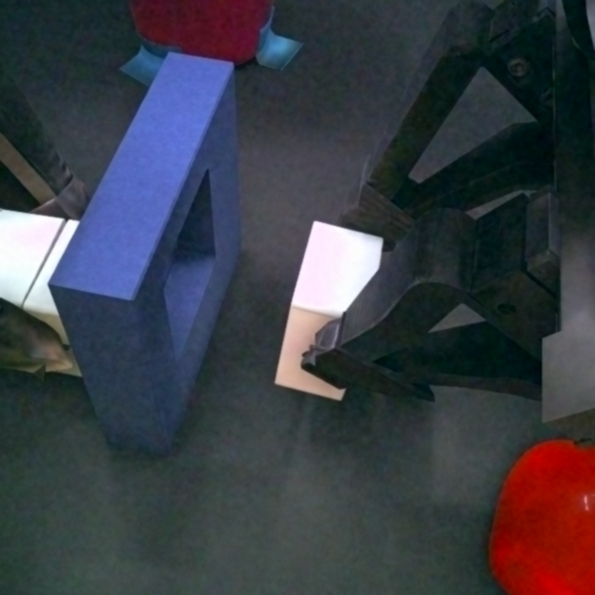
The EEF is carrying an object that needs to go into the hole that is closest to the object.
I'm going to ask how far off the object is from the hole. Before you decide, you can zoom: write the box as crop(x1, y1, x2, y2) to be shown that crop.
crop(70, 80, 430, 440)
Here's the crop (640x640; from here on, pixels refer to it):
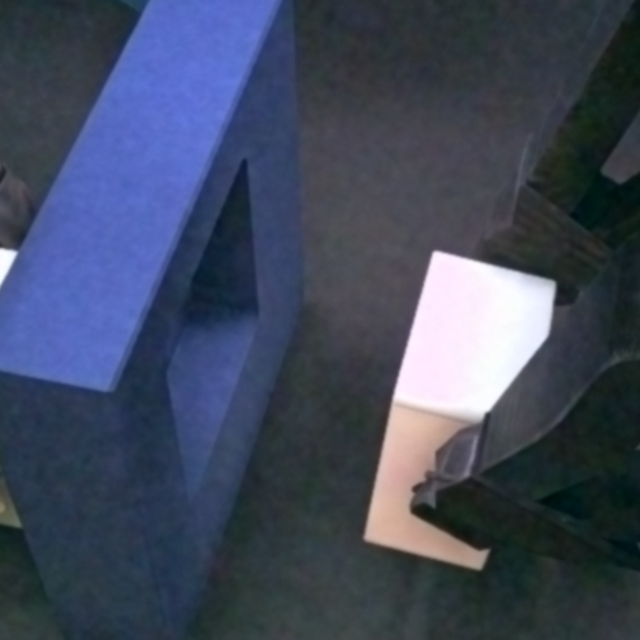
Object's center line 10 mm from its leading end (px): [455, 409]
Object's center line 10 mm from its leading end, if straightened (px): [456, 406]
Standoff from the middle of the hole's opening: 30.5 mm
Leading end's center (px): [398, 394]

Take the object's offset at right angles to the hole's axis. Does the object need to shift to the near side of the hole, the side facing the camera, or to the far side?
near
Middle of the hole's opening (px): [217, 333]

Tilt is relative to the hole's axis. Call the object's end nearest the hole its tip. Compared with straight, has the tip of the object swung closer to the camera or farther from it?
closer
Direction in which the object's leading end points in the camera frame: [-0.97, -0.24, 0.02]
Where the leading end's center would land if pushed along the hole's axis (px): [223, 360]

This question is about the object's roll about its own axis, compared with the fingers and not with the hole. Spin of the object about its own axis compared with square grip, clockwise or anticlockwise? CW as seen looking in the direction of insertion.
Clockwise

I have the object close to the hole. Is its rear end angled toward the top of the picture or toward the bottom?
Bottom

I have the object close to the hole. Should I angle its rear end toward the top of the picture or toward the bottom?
Top
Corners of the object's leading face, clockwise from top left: [435, 241], [401, 395], [360, 547], [392, 394]
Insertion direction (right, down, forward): [-0.98, -0.19, 0.10]

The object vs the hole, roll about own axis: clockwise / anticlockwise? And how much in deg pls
8 degrees clockwise
